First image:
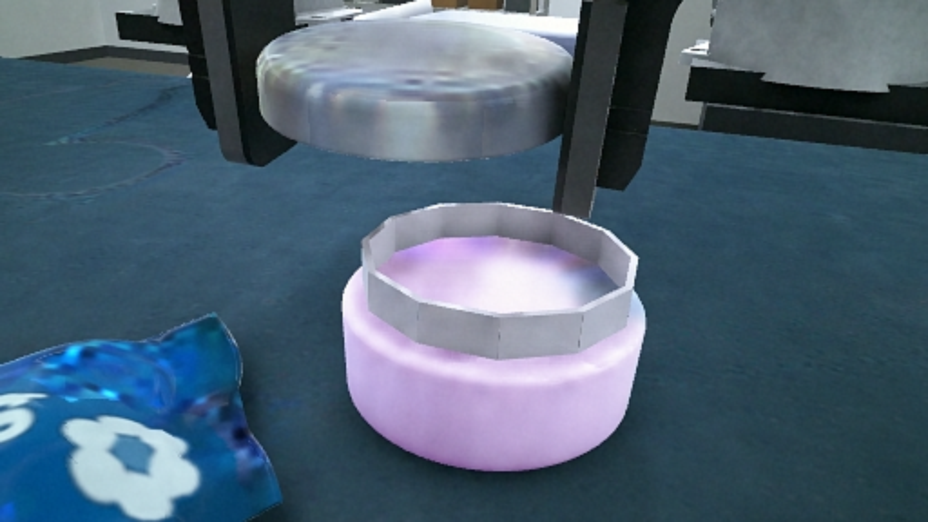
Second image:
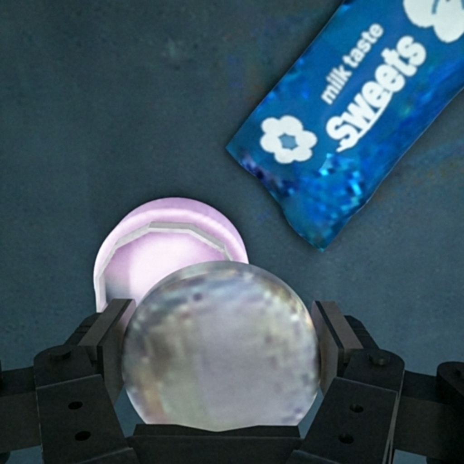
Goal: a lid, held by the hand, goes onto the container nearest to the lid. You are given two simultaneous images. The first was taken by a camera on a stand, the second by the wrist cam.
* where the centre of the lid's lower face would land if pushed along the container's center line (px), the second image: [221, 313]
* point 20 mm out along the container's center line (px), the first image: [507, 149]
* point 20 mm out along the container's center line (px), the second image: [161, 326]
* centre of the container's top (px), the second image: [169, 298]
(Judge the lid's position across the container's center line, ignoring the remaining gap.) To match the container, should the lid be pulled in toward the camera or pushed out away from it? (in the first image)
Pulled in
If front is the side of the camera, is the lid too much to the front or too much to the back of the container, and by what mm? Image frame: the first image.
Too much to the back, 10.9 mm.
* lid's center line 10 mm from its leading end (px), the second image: [221, 368]
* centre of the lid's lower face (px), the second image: [221, 352]
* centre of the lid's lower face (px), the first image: [419, 104]
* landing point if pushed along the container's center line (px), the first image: [417, 224]
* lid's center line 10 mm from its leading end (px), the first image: [420, 52]
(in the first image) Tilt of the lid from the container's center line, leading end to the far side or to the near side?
far side
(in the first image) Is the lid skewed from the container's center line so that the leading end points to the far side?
yes
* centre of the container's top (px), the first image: [499, 248]
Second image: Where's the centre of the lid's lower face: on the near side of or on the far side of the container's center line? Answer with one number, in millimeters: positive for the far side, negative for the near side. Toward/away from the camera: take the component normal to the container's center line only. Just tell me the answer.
3.8
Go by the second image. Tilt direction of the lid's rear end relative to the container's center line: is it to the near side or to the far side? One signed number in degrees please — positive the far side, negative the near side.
-5.4
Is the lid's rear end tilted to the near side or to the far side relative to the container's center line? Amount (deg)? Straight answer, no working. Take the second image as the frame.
5.4° to the near side
